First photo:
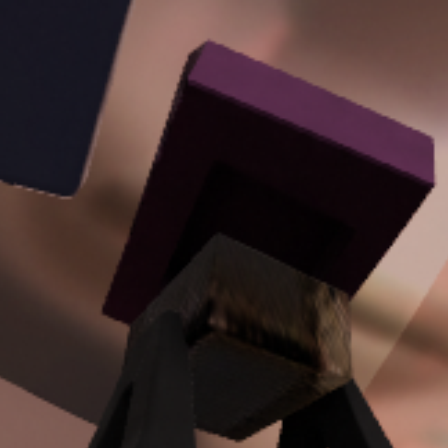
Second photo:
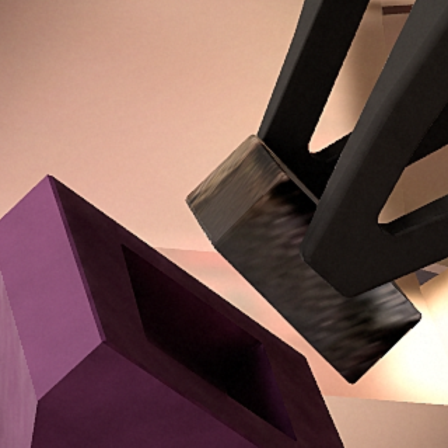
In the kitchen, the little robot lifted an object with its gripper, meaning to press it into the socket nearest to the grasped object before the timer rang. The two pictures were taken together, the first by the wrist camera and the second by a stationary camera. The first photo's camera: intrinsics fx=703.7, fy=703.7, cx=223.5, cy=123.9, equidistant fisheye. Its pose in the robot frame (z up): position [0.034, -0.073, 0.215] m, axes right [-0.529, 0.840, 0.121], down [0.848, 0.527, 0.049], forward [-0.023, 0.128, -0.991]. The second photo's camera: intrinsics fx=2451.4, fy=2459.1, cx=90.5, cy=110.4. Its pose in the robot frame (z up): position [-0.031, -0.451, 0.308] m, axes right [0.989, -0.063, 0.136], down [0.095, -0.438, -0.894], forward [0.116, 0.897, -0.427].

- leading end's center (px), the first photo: (233, 309)
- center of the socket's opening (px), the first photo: (250, 260)
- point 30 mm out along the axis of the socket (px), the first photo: (222, 362)
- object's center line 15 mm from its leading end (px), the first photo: (226, 371)
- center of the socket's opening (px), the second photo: (207, 342)
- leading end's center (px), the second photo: (265, 292)
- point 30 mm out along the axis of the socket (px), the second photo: (315, 244)
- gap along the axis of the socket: 16 mm
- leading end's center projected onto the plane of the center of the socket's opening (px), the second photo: (207, 343)
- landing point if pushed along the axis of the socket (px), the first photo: (247, 258)

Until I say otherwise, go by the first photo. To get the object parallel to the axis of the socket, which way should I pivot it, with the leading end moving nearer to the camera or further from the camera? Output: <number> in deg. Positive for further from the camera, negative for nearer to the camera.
+8

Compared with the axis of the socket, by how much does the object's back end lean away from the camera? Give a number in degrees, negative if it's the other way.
+8

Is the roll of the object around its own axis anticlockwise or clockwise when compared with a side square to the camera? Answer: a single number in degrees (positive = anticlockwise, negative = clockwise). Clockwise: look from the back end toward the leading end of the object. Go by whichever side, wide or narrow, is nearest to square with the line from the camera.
-26

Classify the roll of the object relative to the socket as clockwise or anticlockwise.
clockwise

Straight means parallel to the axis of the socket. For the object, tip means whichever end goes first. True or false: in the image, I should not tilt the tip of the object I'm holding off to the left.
True

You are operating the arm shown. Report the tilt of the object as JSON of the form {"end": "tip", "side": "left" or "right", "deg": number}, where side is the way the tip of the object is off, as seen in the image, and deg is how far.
{"end": "tip", "side": "left", "deg": 8}

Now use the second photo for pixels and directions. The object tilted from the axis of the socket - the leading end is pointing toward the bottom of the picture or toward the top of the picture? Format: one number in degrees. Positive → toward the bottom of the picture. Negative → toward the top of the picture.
+1

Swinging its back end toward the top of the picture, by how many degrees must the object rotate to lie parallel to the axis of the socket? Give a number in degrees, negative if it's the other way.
-1
